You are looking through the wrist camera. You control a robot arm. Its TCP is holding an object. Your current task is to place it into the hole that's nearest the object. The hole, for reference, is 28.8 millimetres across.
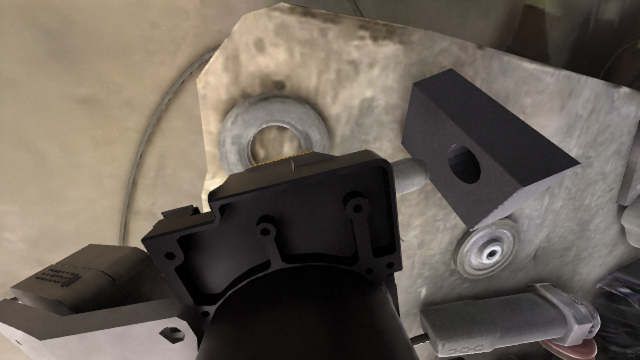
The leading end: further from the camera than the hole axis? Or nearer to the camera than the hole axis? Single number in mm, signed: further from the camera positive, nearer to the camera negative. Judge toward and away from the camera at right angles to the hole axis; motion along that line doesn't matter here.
7.7
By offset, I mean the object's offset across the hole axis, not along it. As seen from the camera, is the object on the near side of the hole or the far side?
far
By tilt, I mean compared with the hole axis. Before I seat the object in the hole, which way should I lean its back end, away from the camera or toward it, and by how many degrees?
Away from the camera, by 8 degrees.
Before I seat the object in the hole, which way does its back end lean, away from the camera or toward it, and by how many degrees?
Toward the camera, by 8 degrees.
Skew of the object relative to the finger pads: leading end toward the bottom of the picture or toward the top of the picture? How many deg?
0°
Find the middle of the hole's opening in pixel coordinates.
(462, 164)
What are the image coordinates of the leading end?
(420, 170)
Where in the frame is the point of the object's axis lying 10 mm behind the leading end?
(408, 174)
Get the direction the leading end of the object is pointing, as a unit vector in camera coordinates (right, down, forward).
[0.95, -0.29, 0.15]
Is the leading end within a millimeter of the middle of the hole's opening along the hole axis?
no
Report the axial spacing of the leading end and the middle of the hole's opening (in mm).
24.2 mm
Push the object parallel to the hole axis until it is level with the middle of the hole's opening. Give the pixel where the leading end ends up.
(451, 157)
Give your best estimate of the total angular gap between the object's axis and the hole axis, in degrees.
9°
